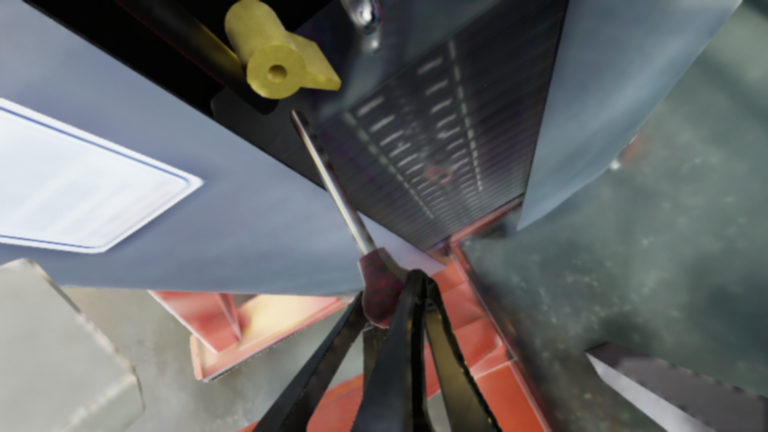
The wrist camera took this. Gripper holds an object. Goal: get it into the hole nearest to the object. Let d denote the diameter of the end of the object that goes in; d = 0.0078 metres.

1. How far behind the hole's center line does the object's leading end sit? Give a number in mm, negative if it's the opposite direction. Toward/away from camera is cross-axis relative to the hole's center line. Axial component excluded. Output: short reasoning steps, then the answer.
Leading end at [293, 111], hole at [277, 73]
Gap along the axis ≈ 31.6 mm
Pushed straight in, it lands at [275, 76]
Its miss has a component of 1.4 px away from the viewer
Scale that way ≈ 1.63 px/mm
Offset = 1.4 / 1.63 = 0.9 mm
So: 0.9

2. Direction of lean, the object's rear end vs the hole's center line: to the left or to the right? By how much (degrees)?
right, 1 deg

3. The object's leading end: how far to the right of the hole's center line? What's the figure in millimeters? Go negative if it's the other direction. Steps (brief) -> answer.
Leading end at [293, 111], hole at [277, 73]
Gap along the axis ≈ 31.6 mm
Pushed straight in, it lands at [275, 76]
Its miss has a component of 2.7 px to the left
Scale that way ≈ 1.74 px/mm
Offset = 2.7 / 1.74 = 1.6 mm
So: -1.6

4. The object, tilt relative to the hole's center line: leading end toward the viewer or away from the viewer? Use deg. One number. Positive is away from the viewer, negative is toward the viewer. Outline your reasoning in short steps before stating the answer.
Leading end at [293, 111]
50 mm back along its center line: [334, 185]
If it were straight, that would be at [329, 179]
The difference has a component of 8.1 px away from the viewer
At about 1.2 px/mm, that's 8.1 / 1.2 = 6.8 mm
Its rear end leans asin(6.8 / 50) = 8° that way, so its leading end points toward the viewer
So: -8

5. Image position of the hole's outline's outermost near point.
[273, 65]

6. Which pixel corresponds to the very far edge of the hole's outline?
[281, 81]

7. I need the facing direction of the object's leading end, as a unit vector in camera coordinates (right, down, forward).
[-0.48, -0.83, 0.28]

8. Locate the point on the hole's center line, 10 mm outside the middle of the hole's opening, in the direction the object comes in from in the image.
[283, 84]

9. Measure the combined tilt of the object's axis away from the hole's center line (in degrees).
8 deg
